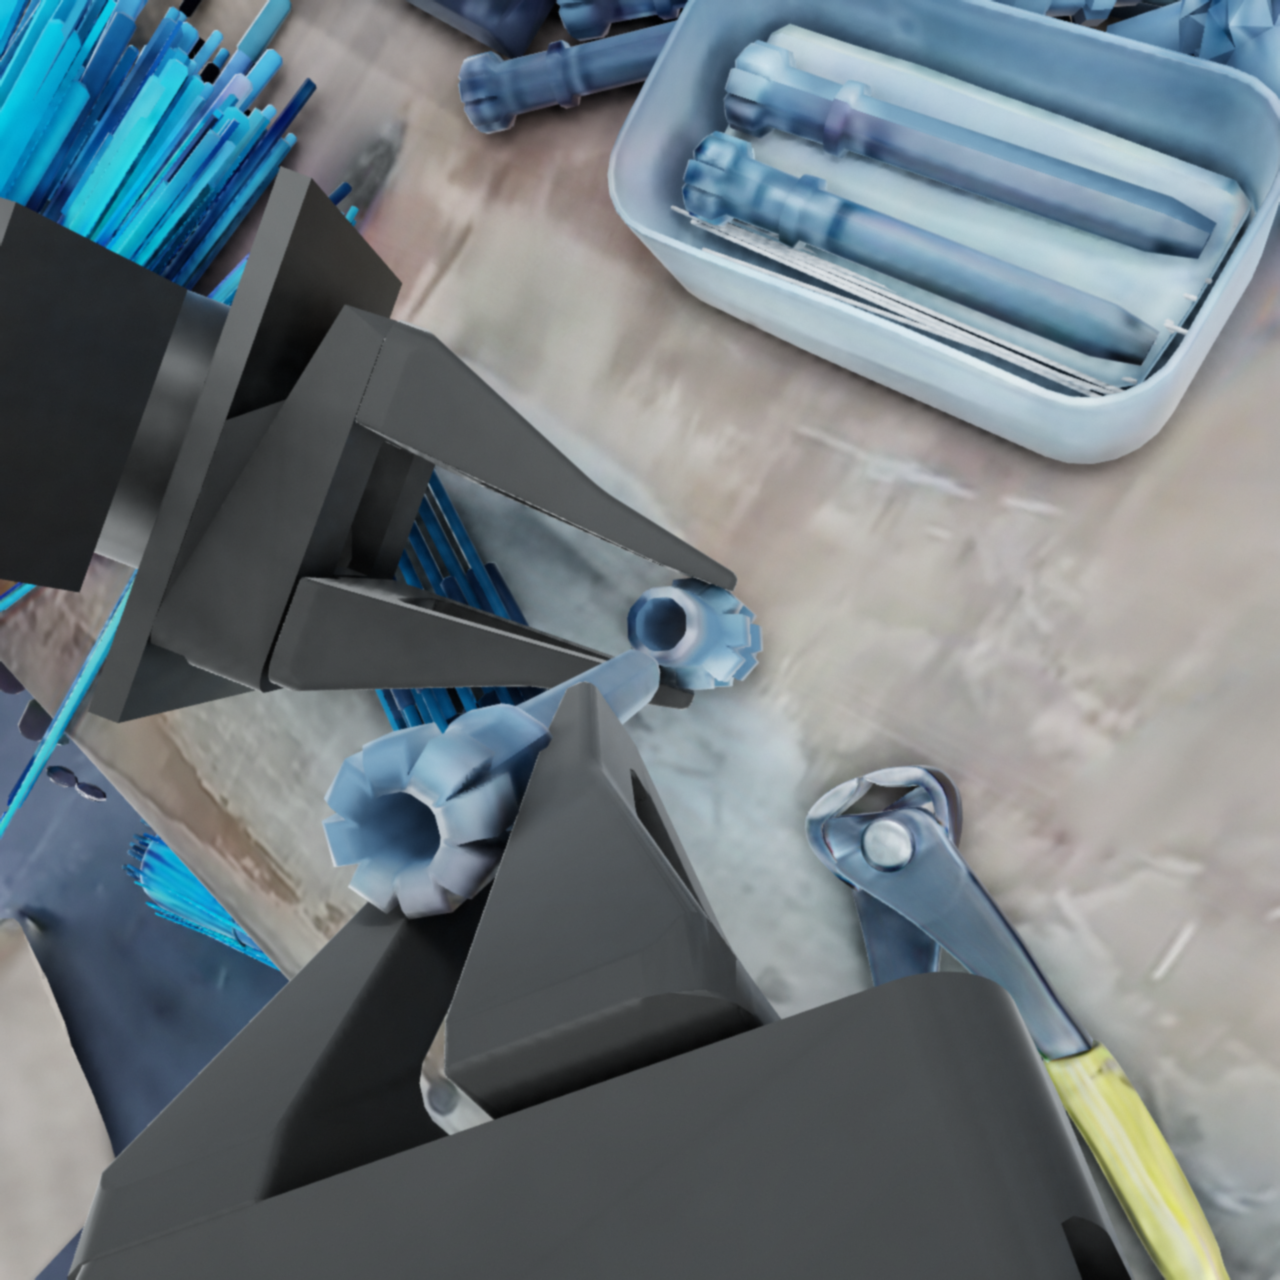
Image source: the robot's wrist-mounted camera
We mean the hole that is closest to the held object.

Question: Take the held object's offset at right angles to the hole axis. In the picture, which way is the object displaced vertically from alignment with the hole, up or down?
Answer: Down
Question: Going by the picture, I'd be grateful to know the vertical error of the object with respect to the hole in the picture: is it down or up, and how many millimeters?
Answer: Down, 9 mm
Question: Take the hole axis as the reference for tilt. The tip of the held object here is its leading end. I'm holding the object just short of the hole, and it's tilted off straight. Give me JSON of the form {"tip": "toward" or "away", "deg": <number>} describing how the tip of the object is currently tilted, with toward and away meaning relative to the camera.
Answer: {"tip": "away", "deg": 12}
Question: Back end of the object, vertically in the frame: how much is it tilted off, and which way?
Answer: 10°, down
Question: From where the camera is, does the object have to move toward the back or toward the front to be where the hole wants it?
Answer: back
